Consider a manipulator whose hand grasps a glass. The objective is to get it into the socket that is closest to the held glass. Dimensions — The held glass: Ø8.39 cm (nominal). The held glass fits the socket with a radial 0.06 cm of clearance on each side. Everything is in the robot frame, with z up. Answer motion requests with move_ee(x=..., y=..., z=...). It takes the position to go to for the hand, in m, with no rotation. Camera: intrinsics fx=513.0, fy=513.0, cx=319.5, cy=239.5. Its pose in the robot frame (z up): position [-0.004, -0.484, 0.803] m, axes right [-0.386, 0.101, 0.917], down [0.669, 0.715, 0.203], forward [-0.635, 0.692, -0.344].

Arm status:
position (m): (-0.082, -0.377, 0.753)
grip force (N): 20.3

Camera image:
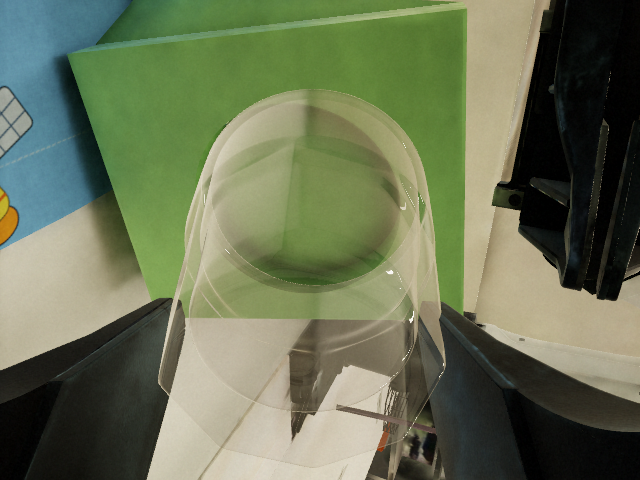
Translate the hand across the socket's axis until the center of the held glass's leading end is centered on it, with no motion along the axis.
move_ee(x=-0.077, y=-0.369, z=0.743)
